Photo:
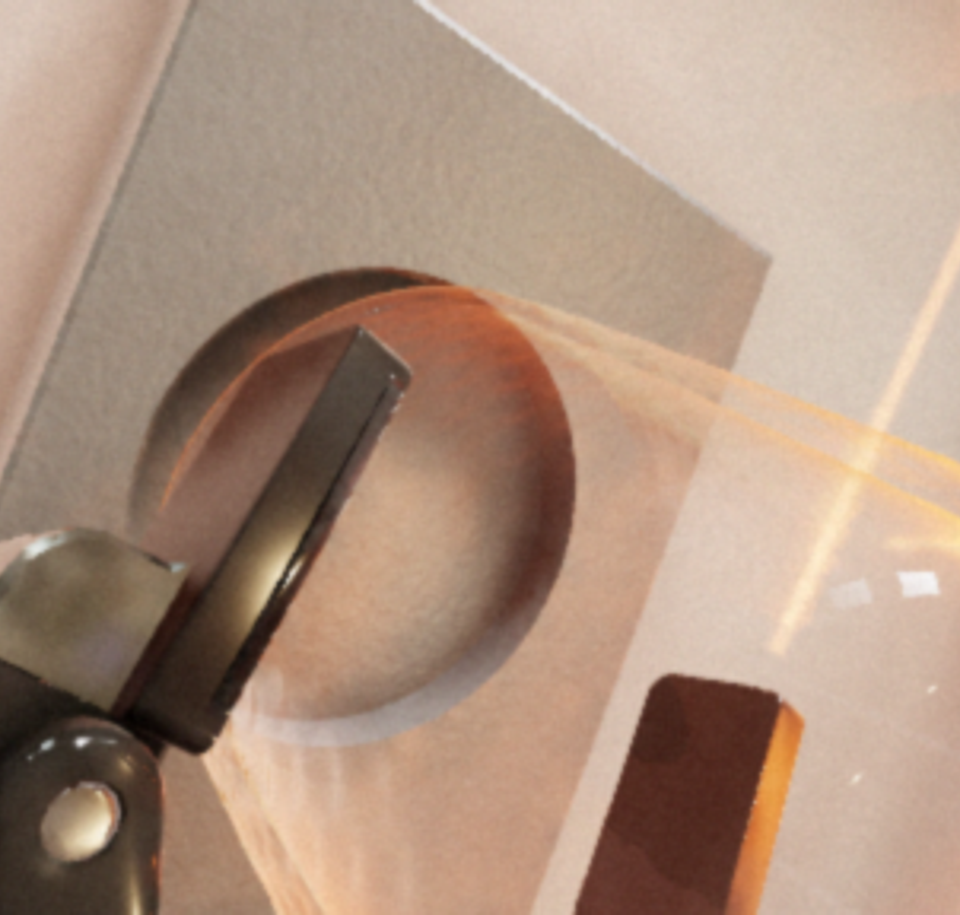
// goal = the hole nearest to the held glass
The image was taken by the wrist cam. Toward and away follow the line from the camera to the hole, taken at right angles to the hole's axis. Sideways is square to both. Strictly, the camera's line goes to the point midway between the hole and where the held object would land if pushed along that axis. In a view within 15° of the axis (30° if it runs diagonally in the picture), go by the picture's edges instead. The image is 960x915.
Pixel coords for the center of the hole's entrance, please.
(382, 515)
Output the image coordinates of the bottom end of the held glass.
(432, 557)
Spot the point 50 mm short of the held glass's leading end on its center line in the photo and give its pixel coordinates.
(642, 742)
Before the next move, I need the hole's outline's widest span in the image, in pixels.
493 px
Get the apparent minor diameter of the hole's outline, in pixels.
432 px
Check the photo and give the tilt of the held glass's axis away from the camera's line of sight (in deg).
32°
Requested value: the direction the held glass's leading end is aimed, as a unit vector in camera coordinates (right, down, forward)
[-0.43, -0.25, 0.87]
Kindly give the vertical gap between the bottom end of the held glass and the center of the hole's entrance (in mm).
20.2 mm
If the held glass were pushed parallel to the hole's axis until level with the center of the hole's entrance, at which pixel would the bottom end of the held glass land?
(373, 525)
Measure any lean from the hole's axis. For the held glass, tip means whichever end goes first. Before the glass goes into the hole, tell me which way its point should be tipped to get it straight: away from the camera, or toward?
Toward
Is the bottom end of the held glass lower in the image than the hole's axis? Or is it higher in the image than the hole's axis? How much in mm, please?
lower, 2.1 mm
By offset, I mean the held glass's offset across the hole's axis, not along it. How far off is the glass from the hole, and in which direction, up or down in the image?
2.1 mm down
